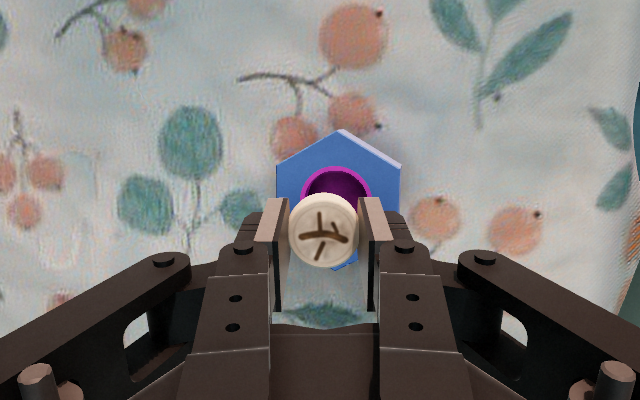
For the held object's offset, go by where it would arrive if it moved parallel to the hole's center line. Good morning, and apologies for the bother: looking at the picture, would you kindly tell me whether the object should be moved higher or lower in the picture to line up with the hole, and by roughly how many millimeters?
Higher, by 4 mm
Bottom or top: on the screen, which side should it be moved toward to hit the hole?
top
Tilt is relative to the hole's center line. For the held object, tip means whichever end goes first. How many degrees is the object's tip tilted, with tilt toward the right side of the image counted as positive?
-11°
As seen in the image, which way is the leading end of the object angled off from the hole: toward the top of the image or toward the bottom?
top
